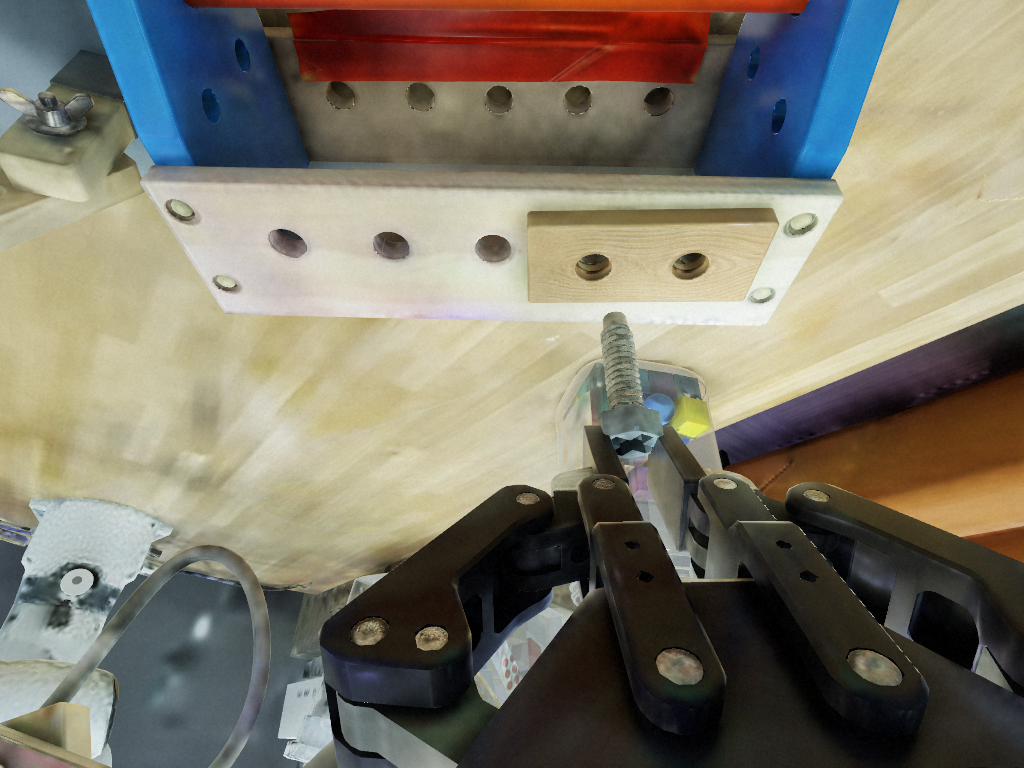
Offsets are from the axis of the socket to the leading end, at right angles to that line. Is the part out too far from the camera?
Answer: Yes

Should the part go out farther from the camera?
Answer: No

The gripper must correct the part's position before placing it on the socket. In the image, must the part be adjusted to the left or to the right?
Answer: To the left

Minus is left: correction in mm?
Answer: -5.7 mm
